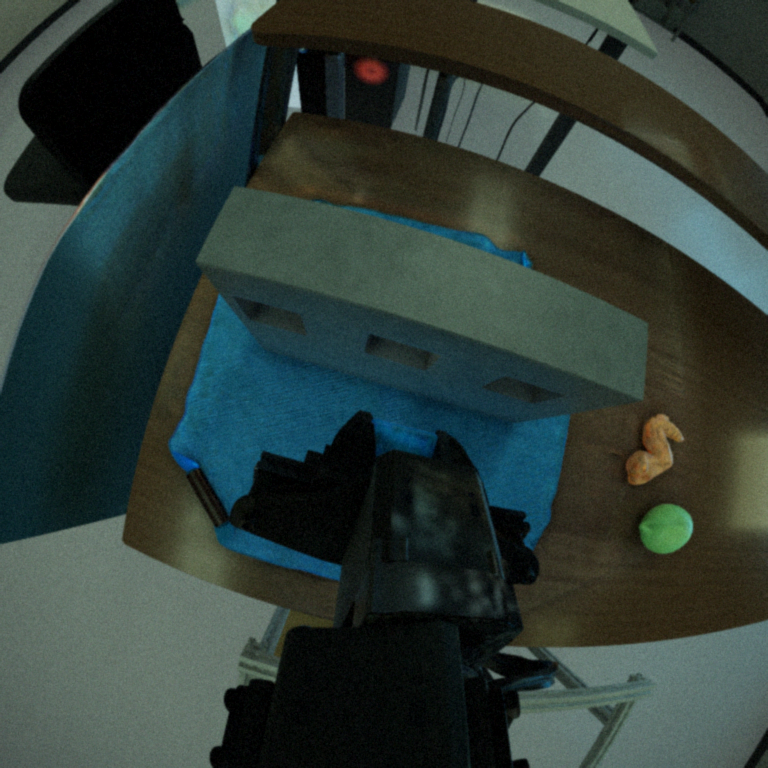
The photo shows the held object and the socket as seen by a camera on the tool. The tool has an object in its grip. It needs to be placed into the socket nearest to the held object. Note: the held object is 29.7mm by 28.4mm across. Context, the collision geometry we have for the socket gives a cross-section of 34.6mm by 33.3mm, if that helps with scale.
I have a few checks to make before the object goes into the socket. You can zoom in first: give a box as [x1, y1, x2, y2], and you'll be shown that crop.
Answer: [280, 300, 530, 550]
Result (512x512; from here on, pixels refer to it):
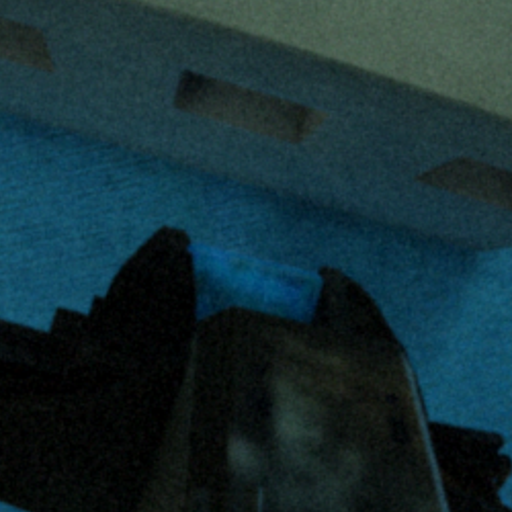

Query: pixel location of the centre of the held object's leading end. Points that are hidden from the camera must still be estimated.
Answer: (246, 255)

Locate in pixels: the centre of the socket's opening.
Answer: (245, 110)

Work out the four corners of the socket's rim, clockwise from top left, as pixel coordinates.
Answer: (180, 68), (331, 113), (297, 145), (172, 107)

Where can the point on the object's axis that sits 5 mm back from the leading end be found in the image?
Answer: (240, 277)

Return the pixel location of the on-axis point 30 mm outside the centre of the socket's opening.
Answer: (210, 234)

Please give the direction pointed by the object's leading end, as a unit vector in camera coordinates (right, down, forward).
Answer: [0.26, -0.96, 0.08]

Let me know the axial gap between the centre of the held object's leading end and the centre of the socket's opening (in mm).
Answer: 33 mm

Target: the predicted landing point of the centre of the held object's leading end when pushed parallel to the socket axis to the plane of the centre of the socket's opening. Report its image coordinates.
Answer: (285, 109)

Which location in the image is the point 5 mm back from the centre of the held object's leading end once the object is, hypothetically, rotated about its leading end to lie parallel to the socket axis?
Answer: (240, 277)

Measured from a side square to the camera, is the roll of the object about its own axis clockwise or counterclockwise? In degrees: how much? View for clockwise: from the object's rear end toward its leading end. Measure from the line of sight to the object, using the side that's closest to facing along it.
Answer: clockwise, 10°

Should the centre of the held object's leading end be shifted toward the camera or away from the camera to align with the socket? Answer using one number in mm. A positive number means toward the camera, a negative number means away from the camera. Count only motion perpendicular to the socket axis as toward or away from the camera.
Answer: -10

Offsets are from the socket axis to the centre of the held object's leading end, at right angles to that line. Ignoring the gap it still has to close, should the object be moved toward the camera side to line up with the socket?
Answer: No

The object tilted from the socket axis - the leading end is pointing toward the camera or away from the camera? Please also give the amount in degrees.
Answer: toward, 6°

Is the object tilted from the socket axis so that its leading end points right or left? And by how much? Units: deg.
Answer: left, 1°
